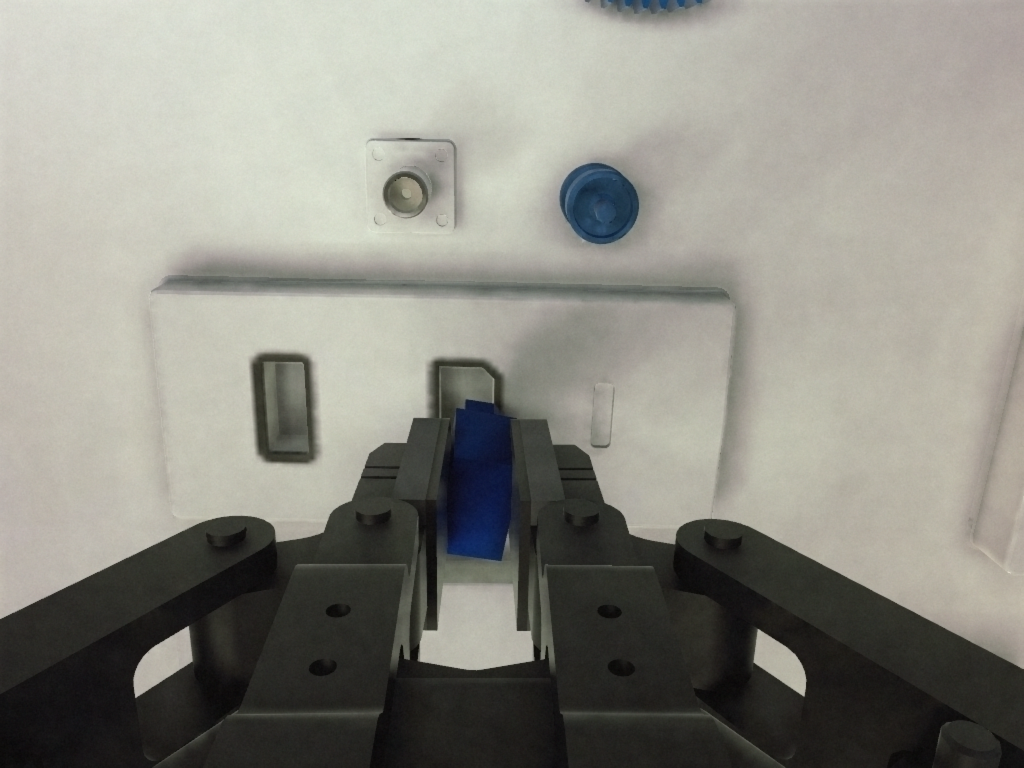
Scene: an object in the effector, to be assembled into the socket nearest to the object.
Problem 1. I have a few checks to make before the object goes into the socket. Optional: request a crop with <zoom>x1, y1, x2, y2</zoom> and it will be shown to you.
<zoom>320, 300, 560, 540</zoom>
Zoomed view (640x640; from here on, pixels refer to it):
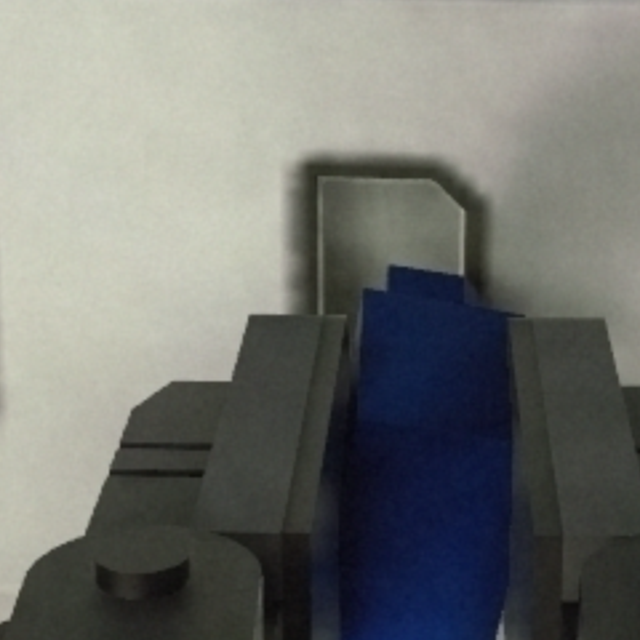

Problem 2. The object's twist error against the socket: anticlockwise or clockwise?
The twist error is clockwise.

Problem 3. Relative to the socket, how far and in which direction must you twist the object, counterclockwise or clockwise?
Twist it 9° counterclockwise.

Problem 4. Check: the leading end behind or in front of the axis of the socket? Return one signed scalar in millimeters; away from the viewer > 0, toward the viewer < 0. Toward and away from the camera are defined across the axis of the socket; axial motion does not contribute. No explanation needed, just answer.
+4

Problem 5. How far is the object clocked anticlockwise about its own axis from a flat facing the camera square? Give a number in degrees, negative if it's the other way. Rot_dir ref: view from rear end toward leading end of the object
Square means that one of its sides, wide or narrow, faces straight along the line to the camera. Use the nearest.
-10

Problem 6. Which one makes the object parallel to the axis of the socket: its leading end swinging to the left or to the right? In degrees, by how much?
right, 1°

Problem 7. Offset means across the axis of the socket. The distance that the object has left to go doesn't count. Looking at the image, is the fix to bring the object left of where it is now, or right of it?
The fix is to bring it left.

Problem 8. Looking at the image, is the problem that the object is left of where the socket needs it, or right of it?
It's right of it.

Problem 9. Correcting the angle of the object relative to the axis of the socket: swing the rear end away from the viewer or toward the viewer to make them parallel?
toward

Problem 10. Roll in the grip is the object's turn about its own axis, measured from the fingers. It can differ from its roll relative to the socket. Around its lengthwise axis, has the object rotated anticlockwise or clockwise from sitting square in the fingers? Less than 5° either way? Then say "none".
clockwise

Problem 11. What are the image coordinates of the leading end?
[420, 364]

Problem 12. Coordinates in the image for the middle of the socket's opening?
[390, 301]

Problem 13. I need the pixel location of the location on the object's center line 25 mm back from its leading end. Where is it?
[421, 557]

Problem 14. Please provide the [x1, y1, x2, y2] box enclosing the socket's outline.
[316, 177, 465, 420]

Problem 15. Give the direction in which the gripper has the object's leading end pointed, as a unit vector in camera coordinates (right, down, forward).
[-0.04, -0.46, 0.89]

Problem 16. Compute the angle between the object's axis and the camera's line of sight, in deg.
31°

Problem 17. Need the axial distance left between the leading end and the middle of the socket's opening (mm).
3 mm

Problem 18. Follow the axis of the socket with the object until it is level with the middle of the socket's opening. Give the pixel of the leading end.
[420, 349]

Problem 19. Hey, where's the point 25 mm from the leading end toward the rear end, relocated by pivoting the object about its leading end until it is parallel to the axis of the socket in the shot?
[417, 507]

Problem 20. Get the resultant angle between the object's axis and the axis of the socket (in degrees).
9°
